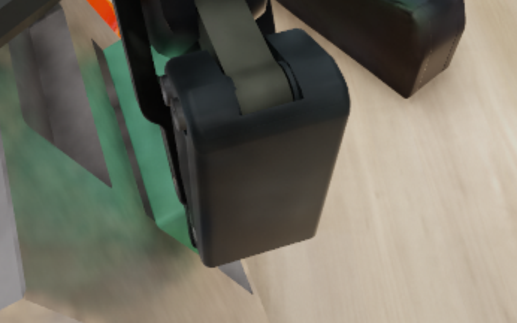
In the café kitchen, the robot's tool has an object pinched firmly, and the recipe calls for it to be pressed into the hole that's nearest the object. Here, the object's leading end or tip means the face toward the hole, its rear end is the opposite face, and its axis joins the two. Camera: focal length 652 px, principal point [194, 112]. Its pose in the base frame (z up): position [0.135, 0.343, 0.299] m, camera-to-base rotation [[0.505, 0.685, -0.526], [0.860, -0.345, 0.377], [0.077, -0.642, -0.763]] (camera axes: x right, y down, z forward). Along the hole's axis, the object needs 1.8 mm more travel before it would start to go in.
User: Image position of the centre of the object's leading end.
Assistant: [152, 152]

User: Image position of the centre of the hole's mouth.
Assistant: [142, 142]

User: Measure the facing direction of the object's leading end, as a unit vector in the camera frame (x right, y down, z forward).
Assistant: [-0.86, 0.48, 0.18]

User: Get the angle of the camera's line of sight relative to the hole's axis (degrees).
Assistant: 76

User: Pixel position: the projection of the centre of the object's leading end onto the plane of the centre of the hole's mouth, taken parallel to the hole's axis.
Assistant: [148, 155]

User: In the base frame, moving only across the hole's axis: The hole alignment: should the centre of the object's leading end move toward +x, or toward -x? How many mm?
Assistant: 5.2 mm -x

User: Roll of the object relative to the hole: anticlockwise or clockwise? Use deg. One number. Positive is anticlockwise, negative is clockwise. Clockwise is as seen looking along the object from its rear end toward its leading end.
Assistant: 1

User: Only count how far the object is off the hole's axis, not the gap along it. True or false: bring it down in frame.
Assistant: False

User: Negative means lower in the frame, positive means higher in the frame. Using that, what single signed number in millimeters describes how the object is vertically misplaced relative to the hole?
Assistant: -5.0 mm

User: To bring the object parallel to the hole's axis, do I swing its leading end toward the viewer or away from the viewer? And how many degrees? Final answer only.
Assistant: 1° toward

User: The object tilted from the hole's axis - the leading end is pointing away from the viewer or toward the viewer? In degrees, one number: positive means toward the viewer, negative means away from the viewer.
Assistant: -1

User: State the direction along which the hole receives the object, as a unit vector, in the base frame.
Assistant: [-0.19, -0.85, -0.49]

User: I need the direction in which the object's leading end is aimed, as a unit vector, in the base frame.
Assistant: [-0.20, -0.83, -0.52]

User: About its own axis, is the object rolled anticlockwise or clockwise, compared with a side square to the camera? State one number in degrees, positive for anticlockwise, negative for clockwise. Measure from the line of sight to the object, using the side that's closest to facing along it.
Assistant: -35

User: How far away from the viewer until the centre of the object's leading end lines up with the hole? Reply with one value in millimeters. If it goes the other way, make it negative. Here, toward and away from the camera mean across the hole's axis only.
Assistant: 2.1

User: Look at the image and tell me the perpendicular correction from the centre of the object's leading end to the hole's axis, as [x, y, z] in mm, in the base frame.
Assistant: [-5.2, 0.5, 1.1]

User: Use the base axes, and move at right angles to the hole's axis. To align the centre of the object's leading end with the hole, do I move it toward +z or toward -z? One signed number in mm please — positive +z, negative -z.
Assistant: 1.1

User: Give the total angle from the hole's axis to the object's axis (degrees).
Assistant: 2
